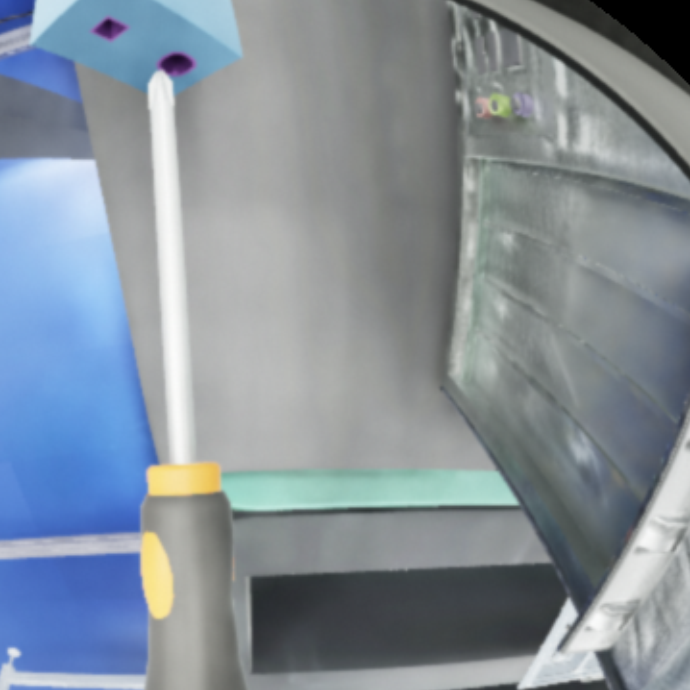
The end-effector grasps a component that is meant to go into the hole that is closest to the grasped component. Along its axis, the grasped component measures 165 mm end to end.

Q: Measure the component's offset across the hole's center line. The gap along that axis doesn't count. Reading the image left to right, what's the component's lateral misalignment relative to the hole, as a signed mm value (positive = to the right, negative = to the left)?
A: -3.3 mm

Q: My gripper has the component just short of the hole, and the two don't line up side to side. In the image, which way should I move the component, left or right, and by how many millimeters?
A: Right, 3.3 mm

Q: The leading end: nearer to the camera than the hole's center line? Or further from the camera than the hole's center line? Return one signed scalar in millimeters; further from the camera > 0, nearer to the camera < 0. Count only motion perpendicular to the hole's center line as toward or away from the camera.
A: 0.3

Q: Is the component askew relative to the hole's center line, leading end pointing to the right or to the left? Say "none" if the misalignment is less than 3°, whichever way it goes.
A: none

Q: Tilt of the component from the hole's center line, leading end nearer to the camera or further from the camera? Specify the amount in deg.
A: nearer, 1.0°

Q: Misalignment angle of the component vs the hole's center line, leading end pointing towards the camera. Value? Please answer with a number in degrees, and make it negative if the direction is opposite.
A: 1.0

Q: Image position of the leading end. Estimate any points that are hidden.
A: [159, 72]

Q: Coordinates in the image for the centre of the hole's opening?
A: [176, 64]

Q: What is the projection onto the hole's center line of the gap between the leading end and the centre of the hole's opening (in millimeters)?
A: 2.1 mm

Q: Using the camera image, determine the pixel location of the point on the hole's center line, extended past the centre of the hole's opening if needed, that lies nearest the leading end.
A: [177, 70]

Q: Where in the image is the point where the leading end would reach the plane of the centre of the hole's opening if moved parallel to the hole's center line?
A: [159, 66]
